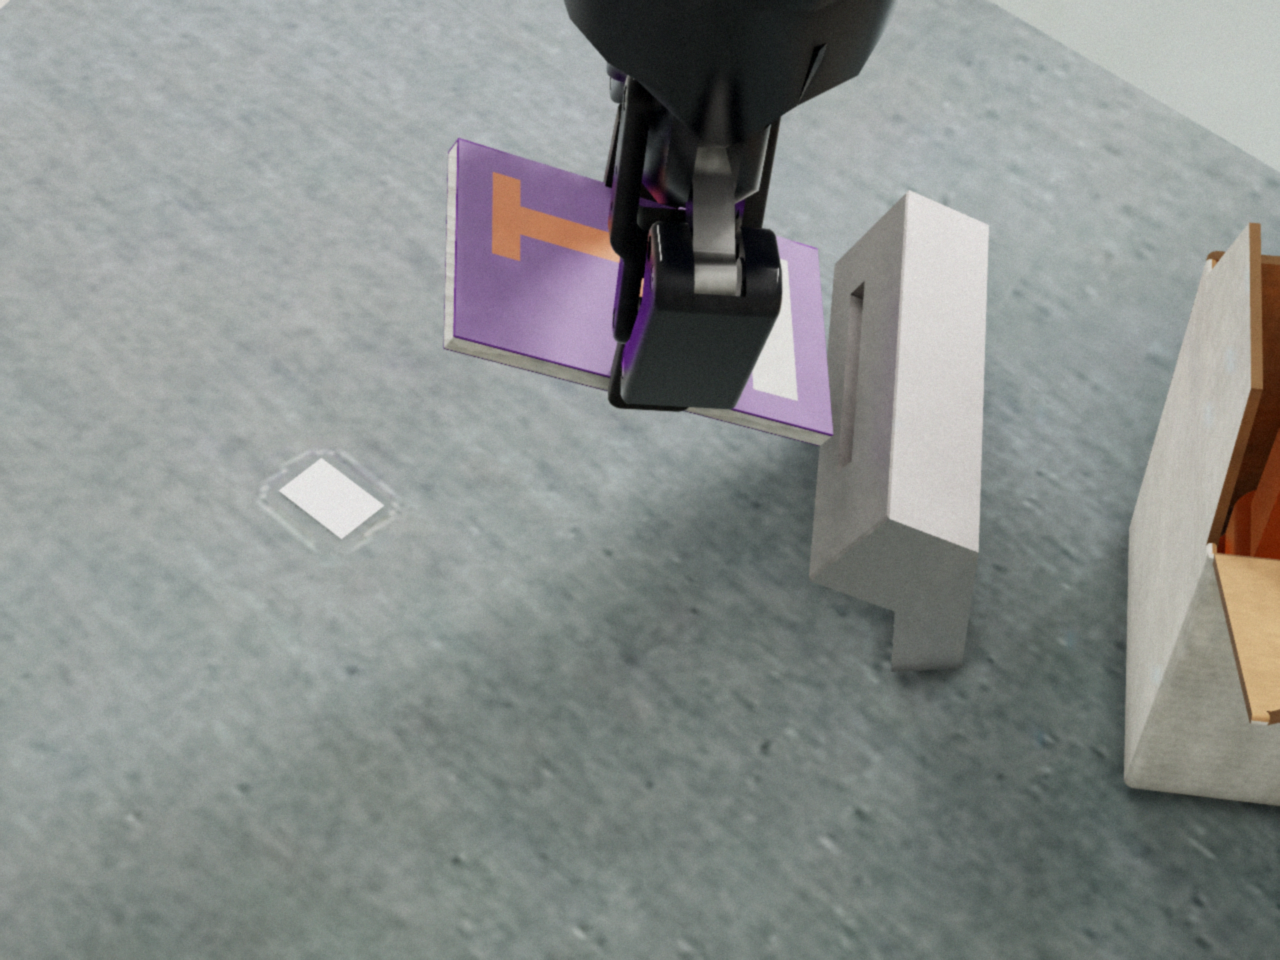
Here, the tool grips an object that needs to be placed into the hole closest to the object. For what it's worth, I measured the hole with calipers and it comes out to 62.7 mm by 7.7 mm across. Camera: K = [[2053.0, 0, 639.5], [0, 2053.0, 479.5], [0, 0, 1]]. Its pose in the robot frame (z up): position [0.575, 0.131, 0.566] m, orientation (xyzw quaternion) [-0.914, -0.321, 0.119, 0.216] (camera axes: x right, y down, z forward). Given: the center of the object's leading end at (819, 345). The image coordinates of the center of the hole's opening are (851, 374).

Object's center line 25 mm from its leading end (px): (742, 323)
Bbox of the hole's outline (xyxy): [837, 280, 864, 473]
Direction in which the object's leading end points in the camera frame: [0.88, 0.21, 0.43]
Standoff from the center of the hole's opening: 13 mm
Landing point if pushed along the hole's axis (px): (860, 361)
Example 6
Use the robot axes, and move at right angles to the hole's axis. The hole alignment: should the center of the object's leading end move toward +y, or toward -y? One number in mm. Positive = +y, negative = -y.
-3
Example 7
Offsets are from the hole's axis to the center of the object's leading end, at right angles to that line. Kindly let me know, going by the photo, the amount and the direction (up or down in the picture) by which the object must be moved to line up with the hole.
Down, 4 mm
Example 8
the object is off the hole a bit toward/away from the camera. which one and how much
toward, 3 mm
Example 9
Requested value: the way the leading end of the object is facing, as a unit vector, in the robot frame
[0.63, 0.55, -0.55]
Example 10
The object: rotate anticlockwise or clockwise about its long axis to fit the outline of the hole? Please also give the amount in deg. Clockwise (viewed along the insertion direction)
Clockwise, 1°
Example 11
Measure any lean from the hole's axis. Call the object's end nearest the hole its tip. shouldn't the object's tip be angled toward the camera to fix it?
yes
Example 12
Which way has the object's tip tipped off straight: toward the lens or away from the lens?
Away from the lens, by 7°.
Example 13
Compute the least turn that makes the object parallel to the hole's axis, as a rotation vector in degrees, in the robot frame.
[-2, -5, -7]
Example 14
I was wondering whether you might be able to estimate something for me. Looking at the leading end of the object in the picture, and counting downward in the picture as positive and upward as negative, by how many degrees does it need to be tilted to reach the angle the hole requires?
+5°
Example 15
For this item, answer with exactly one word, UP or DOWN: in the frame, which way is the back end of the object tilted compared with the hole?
DOWN
